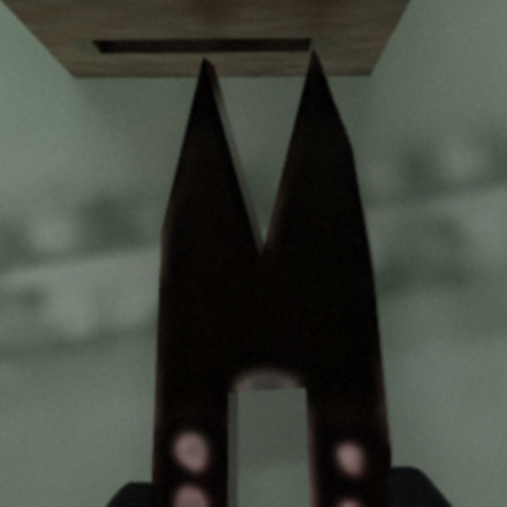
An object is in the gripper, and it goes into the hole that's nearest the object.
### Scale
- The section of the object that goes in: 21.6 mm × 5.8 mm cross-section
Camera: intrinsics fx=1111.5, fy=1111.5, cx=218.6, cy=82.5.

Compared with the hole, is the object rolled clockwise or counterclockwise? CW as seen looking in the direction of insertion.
counterclockwise
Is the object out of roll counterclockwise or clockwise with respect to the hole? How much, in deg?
counterclockwise, 8 degrees
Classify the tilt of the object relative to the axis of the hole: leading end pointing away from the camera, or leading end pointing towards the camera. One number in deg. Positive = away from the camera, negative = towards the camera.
-1
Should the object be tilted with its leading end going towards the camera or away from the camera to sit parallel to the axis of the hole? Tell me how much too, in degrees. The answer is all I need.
away, 1 degree
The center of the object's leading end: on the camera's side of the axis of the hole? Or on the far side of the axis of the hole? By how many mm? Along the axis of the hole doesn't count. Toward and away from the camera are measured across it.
camera's side, 2.8 mm
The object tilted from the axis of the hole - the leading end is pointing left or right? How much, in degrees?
left, 1 degree
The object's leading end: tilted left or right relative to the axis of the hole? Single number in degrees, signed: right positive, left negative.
-1
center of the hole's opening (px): (203, 45)
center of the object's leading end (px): (263, 55)
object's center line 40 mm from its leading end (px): (270, 461)
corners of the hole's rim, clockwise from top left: (91, 40), (311, 38), (309, 51), (100, 53)
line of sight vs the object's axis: 80 degrees
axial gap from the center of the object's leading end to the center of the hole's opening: 1.6 mm
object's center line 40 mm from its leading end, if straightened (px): (266, 463)
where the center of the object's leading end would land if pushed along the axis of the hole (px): (263, 40)
